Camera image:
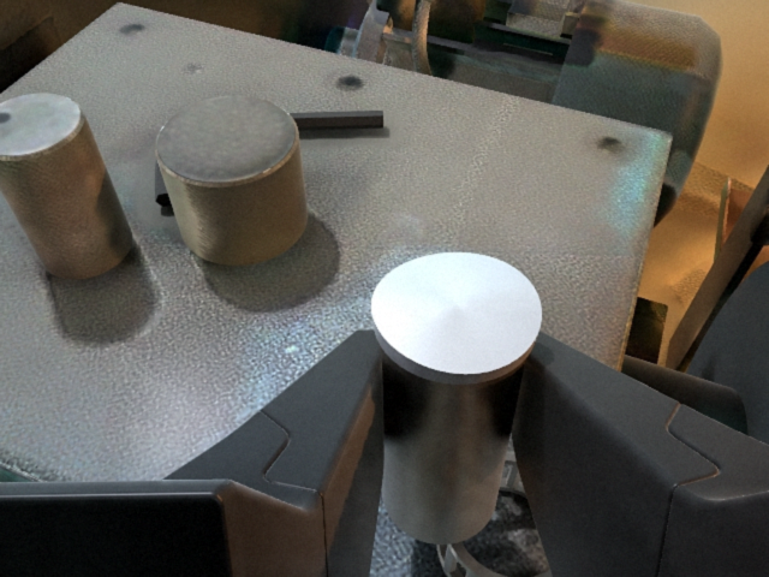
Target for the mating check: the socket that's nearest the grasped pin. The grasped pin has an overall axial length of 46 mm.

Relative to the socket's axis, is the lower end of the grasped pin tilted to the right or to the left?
right
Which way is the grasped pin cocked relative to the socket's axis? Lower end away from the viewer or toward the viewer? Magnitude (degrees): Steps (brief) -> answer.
If it were straight, the grasped pin would be seen about 23° from end-on
It's seen about 30° from end-on
Its upper end leans 30 - 23 = 7° away from the viewer, so its lower end points toward the viewer
=> toward, 7°
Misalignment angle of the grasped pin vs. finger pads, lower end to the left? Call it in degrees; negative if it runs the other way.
0
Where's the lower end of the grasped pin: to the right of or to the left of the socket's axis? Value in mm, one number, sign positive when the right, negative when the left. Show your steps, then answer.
Lower end at (438, 491), socket at (512, 515)
Gap along the axis ≈ 1.1 mm
Pushed straight in, it lands at (438, 494)
Its miss has a component of 77.7 px to the left
Scale that way ≈ 5.93 px/mm
Offset = 77.7 / 5.93 = 13.1 mm
=> -13.1
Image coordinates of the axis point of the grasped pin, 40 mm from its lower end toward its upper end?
(453, 335)
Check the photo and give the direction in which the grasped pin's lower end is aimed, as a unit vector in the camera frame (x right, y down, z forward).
[0.01, 0.72, 0.69]
